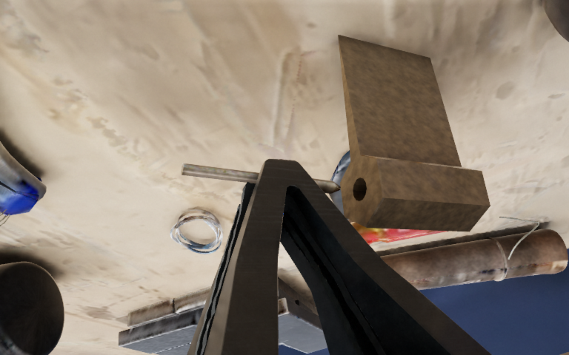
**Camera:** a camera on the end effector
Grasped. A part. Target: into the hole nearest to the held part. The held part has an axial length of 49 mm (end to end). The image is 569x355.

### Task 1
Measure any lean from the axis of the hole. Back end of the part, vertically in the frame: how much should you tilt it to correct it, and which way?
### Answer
2°, down
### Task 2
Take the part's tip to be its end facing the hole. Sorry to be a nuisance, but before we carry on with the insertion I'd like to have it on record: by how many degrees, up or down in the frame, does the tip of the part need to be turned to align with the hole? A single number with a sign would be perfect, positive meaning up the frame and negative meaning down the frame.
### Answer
+2°
